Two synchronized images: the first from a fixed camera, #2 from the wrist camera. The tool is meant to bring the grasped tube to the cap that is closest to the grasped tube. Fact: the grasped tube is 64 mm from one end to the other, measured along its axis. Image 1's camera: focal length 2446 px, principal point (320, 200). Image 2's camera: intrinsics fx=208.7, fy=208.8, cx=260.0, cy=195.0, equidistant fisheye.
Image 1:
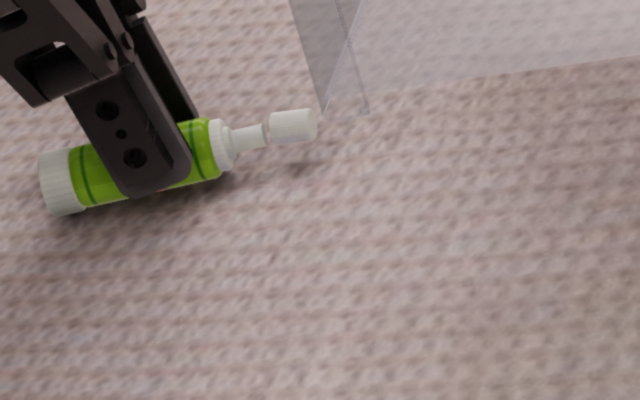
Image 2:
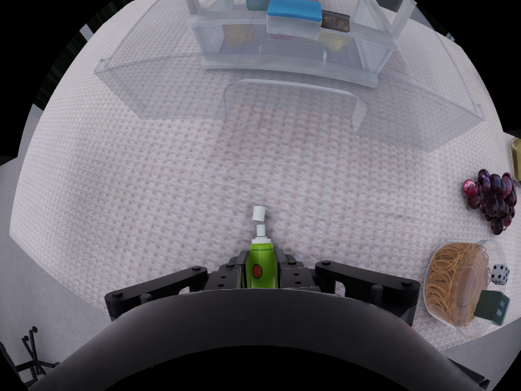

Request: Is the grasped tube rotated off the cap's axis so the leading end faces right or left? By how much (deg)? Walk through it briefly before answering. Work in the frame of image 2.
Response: Leading end at (260, 224)
30 mm back along its center line: (262, 263)
If it were straight, that would be at (255, 263)
The difference has a component of 7.2 px right
At about 1.31 px/mm, that's 7.2 / 1.31 = 5.5 mm
Its back end leans asin(5.5 / 30) = 11° that way, so its leading end points left
Final answer: left, 11°
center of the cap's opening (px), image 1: (274, 128)
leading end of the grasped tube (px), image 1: (264, 134)
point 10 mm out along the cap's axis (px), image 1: (241, 133)
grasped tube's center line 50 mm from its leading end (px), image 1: (94, 174)
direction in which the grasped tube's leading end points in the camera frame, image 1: [0.96, -0.22, -0.15]
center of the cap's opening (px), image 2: (257, 221)
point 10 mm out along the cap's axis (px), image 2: (256, 233)
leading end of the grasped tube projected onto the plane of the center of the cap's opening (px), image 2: (261, 221)
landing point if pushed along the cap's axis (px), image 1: (272, 133)

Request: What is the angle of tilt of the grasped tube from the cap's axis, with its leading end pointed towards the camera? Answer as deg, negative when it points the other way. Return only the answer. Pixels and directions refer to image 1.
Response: -9

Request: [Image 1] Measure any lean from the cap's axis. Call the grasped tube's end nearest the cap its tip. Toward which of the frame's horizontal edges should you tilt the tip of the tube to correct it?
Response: Toward the bottom edge

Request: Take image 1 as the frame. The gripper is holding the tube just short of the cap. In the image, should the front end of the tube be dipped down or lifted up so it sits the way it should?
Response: down
